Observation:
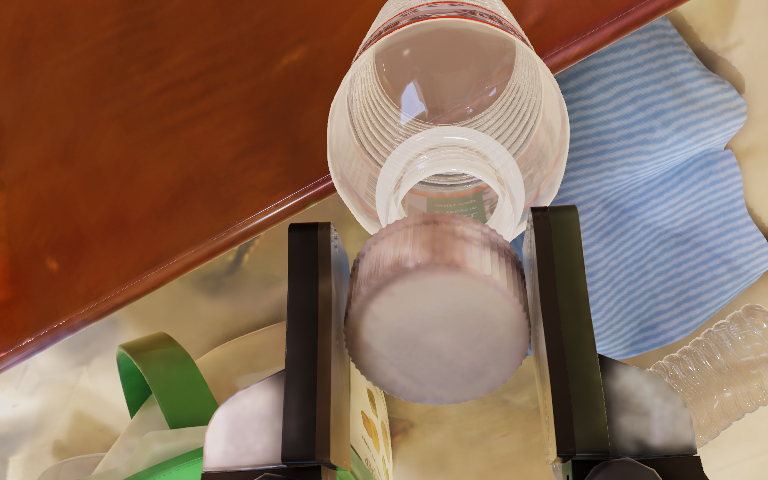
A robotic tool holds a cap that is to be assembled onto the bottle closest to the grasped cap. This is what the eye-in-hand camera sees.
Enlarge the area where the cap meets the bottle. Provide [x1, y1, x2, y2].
[250, 60, 570, 380]
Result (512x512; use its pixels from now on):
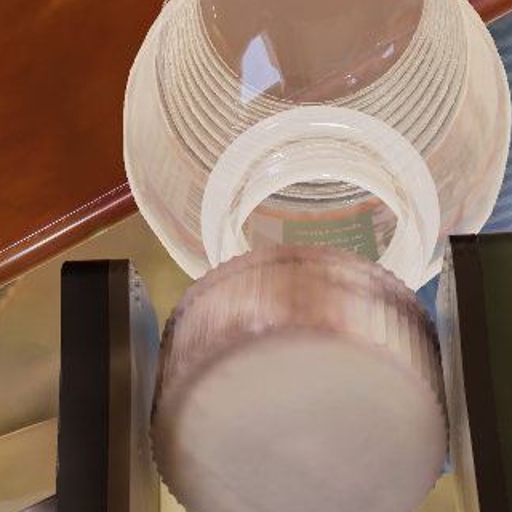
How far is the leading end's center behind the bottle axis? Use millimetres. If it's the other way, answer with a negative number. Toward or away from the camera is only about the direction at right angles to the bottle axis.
2.7
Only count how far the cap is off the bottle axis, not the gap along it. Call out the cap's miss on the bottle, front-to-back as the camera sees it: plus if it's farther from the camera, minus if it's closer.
+2.7 mm
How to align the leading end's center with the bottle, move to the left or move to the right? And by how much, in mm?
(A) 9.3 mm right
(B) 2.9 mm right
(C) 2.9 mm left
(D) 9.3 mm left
B
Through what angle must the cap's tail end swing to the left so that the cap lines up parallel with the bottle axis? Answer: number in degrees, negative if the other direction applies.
-1
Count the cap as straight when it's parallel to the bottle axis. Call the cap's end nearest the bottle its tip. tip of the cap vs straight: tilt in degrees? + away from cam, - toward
-8°
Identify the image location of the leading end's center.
(298, 360)
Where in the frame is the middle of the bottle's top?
(321, 262)
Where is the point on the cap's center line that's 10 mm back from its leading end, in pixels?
(298, 417)
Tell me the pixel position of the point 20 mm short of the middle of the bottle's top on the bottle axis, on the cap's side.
(324, 332)
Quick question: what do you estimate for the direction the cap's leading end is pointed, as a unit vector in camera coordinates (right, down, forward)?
[0.06, -0.53, 0.85]
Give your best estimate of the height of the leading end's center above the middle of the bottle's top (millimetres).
21.3 mm
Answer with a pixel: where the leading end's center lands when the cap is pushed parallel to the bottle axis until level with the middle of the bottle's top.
(298, 283)
